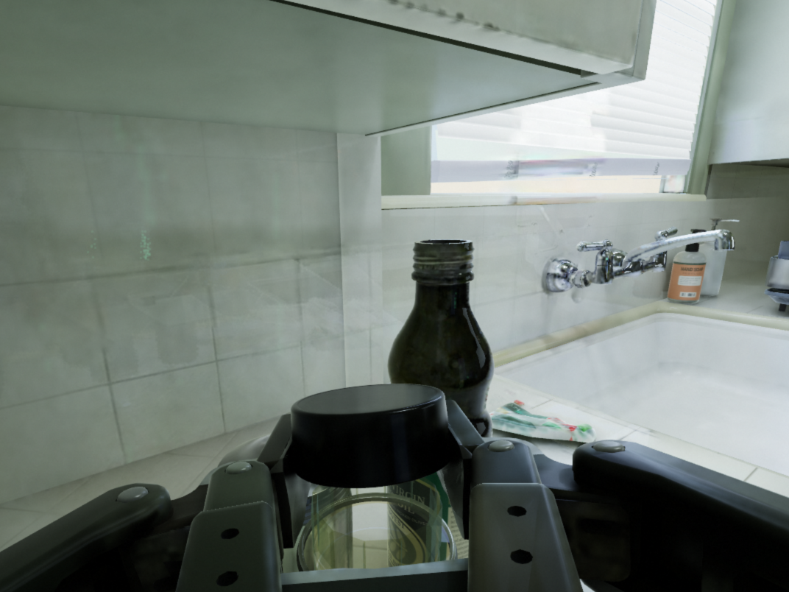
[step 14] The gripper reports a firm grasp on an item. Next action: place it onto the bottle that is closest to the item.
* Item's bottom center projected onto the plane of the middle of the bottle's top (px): (373, 497)
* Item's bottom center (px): (372, 458)
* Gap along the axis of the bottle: 12.0 mm
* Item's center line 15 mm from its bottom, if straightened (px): (371, 404)

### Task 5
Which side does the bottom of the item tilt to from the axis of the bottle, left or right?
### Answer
Right

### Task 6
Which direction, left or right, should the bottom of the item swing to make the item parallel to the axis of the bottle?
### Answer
Left
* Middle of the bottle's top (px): (375, 498)

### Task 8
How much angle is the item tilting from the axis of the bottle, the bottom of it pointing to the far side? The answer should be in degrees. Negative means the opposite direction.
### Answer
-13
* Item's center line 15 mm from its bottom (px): (367, 400)

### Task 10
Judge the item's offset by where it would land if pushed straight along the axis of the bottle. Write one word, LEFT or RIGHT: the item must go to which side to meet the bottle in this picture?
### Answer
RIGHT

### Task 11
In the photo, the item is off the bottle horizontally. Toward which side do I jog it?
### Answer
The right side
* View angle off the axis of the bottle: 54 degrees
